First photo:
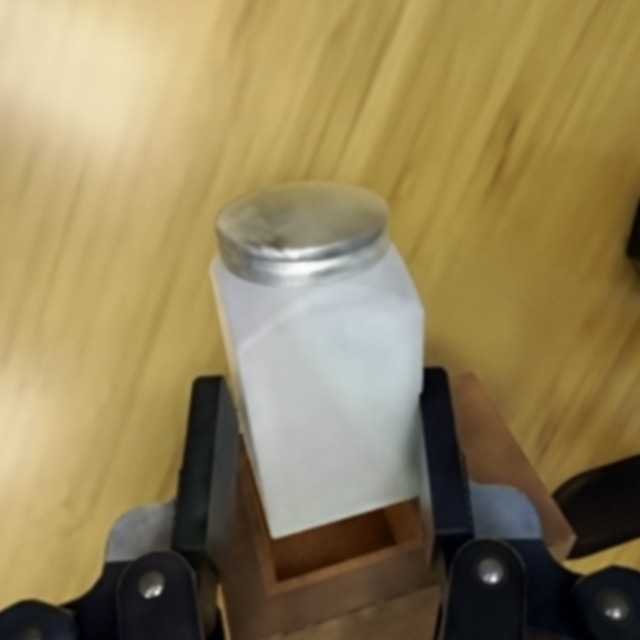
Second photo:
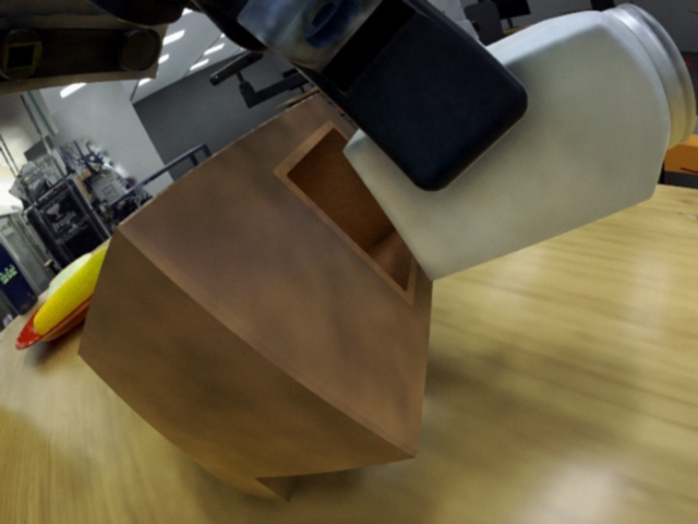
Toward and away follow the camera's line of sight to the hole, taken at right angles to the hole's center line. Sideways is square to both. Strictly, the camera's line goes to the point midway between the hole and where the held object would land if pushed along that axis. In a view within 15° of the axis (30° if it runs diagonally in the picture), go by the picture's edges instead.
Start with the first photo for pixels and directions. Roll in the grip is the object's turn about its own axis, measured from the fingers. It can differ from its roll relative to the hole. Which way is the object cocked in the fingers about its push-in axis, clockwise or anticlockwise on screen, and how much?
anticlockwise, 17°
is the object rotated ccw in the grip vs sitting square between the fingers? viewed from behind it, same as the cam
yes
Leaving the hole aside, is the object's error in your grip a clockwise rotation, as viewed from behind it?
No
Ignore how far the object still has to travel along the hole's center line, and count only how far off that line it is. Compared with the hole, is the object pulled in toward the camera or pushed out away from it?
Pushed out
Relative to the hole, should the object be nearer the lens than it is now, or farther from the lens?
Nearer
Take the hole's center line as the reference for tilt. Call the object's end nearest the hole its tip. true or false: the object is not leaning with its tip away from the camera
true
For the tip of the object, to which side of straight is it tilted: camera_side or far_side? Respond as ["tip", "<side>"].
["tip", "camera_side"]
